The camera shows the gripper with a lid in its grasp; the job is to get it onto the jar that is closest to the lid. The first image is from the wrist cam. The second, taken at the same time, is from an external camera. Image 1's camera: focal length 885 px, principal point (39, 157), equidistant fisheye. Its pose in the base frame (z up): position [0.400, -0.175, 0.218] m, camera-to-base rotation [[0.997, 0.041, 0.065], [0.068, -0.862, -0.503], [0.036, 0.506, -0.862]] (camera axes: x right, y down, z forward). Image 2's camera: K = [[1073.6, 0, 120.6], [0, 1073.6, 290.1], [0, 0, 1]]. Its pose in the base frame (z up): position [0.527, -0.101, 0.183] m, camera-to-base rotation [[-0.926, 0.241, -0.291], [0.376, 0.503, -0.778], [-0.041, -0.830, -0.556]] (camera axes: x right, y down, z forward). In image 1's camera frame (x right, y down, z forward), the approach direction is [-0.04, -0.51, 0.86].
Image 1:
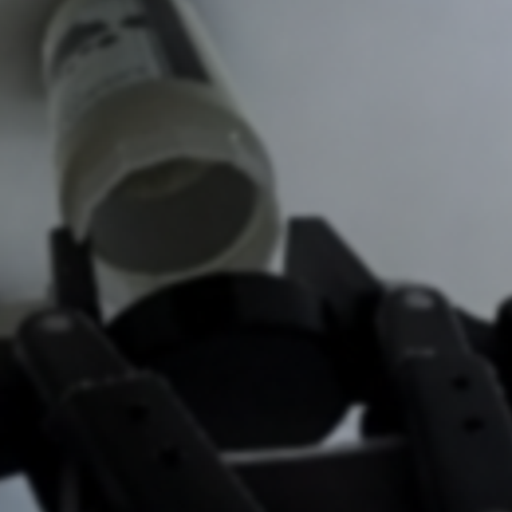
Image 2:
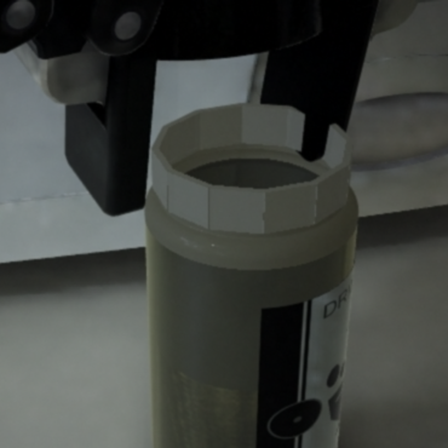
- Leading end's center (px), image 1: (214, 362)
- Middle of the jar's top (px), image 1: (180, 241)
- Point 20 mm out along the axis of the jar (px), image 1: (200, 312)
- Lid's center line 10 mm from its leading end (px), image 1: (224, 408)
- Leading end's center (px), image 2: (208, 27)
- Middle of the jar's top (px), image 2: (252, 144)
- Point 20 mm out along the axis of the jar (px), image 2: (255, 44)
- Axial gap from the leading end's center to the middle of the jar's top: 20.6 mm
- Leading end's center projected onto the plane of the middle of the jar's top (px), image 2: (207, 127)
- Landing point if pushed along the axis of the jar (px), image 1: (194, 287)
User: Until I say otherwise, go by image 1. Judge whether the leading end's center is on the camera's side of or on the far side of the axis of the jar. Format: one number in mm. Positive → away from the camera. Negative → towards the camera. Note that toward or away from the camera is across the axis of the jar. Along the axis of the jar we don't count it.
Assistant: 11.4
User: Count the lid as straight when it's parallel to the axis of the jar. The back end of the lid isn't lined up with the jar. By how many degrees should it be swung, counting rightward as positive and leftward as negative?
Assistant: +2°
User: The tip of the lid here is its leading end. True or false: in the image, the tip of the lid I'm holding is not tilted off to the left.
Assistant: True
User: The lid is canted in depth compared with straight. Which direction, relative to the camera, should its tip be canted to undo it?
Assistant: Away from the camera
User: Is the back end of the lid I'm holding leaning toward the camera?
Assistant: No.
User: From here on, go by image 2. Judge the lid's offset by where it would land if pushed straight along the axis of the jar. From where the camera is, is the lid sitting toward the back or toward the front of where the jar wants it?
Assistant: back
